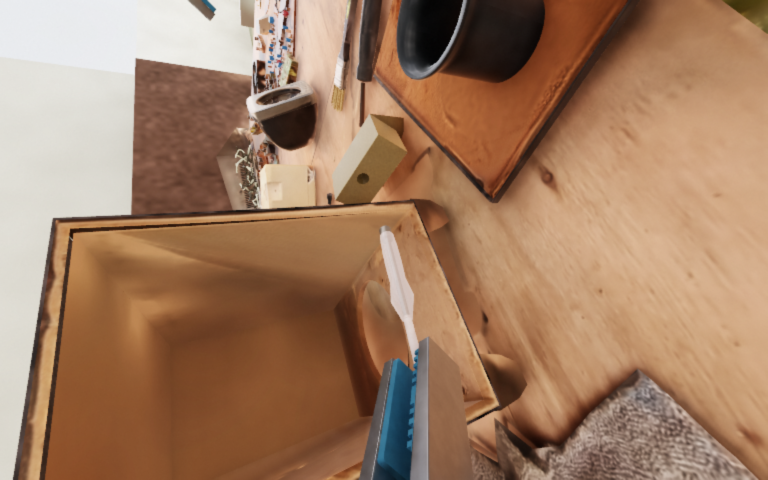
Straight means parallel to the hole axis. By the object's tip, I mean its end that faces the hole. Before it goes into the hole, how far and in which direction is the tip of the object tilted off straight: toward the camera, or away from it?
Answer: 1.5° away from the camera

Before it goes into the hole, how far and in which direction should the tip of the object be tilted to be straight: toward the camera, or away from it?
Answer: 1.5° toward the camera

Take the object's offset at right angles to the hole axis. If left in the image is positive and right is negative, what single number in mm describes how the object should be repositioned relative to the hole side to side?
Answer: +6 mm

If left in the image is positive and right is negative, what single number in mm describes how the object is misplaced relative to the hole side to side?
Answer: -6 mm

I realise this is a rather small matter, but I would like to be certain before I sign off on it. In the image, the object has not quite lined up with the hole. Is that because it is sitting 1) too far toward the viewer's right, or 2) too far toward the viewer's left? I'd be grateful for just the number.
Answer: 1

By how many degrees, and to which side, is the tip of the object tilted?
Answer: 1.6° to the right
